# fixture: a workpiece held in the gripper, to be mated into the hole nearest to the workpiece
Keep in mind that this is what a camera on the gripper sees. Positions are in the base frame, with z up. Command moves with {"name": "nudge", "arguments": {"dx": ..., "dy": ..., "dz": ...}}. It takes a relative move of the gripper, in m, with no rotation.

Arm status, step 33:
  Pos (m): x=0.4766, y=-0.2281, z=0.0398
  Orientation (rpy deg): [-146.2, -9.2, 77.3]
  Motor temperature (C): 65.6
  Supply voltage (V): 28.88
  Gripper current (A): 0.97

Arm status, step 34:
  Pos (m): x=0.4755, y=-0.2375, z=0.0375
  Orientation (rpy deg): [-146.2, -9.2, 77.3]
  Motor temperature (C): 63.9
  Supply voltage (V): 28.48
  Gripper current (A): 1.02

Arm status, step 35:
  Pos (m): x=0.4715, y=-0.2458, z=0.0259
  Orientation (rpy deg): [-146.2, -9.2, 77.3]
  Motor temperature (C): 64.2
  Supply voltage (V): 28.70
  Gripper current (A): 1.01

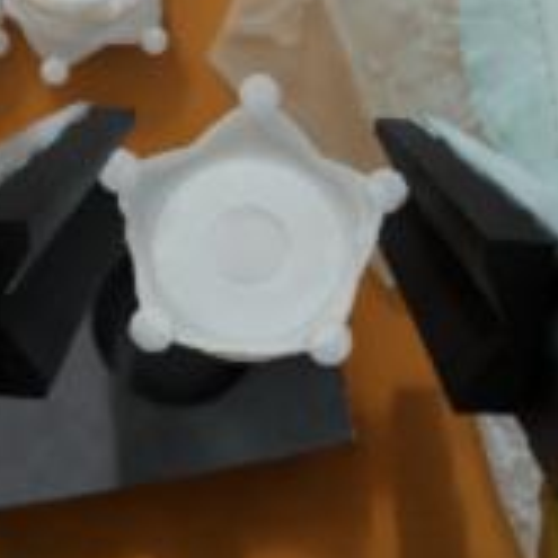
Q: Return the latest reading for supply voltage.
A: 28.70 V
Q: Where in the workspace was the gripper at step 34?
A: x=0.4755, y=-0.2375, z=0.0375
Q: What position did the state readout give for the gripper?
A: x=0.4715, y=-0.2458, z=0.0259
